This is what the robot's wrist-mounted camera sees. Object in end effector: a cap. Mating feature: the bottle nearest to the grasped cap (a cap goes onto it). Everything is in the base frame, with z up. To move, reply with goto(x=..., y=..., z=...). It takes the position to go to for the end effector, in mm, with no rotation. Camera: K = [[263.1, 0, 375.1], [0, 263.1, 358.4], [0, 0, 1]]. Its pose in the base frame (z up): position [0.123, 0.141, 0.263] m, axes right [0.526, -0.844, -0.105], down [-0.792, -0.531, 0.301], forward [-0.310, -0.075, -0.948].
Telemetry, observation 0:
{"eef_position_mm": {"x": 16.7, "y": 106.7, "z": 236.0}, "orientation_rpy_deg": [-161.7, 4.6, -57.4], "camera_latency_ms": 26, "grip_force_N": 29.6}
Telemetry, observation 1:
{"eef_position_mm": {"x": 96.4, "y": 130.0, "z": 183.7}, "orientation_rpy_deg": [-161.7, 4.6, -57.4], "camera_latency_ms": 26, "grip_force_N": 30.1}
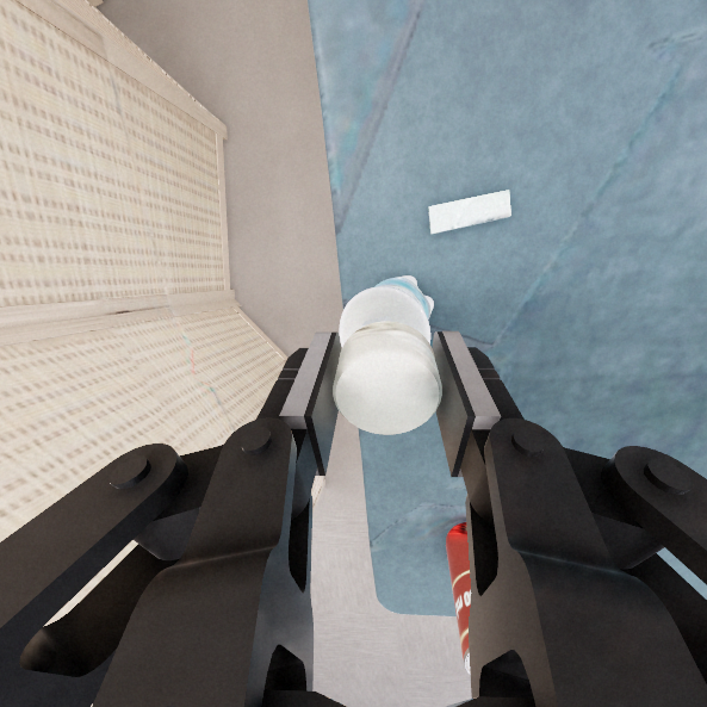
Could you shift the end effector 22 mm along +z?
goto(x=96.4, y=130.0, z=205.7)

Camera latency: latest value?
26 ms

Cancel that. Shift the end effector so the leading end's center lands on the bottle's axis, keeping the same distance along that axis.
goto(x=91.9, y=132.7, z=183.7)
